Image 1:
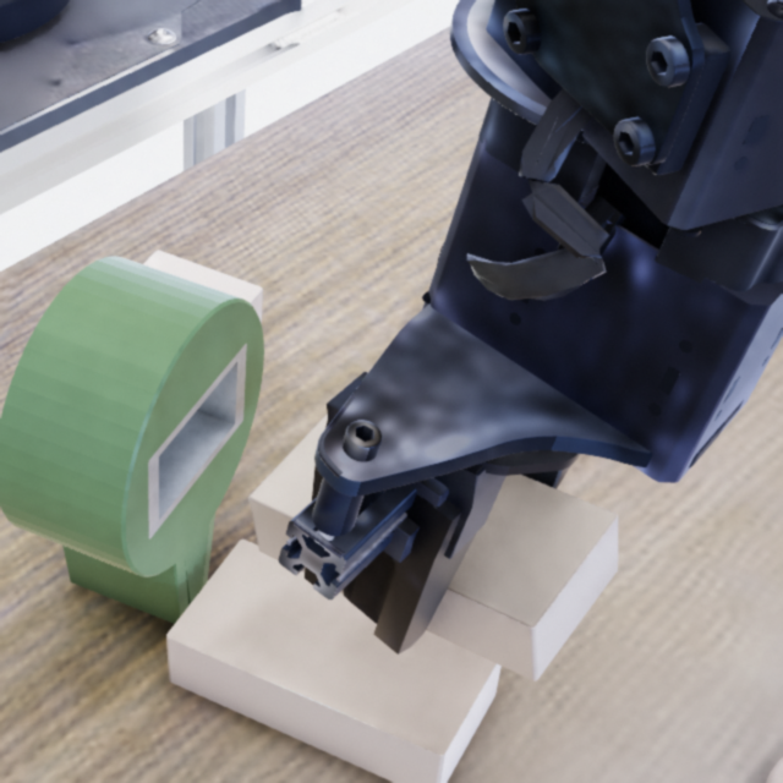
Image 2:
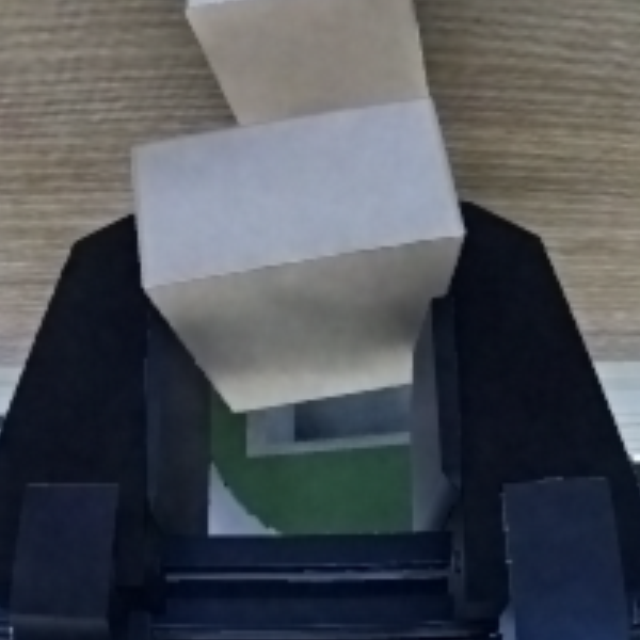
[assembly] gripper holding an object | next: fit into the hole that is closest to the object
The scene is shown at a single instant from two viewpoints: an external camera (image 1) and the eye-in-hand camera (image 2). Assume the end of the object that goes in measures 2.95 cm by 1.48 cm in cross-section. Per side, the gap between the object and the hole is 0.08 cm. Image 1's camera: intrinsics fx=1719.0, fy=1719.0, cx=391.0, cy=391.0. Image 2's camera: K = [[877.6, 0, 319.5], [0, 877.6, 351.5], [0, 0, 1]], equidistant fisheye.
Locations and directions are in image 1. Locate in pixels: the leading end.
x=299, y=474
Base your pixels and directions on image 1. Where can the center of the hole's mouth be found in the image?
x=198, y=439
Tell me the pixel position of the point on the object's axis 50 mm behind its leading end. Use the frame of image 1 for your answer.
x=528, y=574
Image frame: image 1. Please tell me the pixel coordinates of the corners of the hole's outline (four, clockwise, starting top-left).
x=237, y=360, x=235, y=423, x=158, y=520, x=158, y=456
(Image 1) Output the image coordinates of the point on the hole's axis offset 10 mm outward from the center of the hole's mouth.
x=245, y=456
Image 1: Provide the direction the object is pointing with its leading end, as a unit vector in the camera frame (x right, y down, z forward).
[-0.83, -0.33, 0.46]
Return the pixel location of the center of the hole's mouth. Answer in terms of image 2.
x=350, y=392
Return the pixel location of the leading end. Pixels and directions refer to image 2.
x=319, y=351
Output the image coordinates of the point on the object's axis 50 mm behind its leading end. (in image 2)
x=296, y=228
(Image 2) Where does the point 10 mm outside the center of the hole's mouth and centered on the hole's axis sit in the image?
x=337, y=374
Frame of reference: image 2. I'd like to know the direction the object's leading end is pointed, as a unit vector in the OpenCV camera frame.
[0.05, 0.25, 0.97]
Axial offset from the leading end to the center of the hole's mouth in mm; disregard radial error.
21 mm
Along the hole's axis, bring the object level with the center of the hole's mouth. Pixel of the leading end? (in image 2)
x=347, y=393
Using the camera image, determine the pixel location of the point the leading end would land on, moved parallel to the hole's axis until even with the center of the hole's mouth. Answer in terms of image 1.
x=200, y=437
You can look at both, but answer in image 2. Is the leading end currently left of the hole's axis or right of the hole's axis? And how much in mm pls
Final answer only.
0 mm
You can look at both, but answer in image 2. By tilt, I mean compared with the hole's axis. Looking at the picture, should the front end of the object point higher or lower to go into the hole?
lower
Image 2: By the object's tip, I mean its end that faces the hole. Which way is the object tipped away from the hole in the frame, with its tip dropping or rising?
rising
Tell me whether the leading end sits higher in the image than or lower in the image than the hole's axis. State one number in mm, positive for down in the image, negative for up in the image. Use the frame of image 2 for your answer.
0
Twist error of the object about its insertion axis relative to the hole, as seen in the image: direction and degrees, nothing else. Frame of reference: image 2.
counterclockwise 7°
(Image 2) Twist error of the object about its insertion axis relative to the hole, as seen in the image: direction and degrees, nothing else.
counterclockwise 7°
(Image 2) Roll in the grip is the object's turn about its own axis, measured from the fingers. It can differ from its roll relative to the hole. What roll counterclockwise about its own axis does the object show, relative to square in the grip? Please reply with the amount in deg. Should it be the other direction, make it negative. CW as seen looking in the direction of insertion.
8
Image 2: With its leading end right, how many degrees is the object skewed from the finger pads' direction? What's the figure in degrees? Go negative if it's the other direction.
0
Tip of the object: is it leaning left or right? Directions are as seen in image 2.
Left.
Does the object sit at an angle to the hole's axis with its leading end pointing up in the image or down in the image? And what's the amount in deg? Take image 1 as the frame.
Up, 3 degrees
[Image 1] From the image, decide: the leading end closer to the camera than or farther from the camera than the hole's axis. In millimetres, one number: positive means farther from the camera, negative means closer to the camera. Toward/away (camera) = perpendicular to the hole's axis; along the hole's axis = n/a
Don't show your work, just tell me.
0
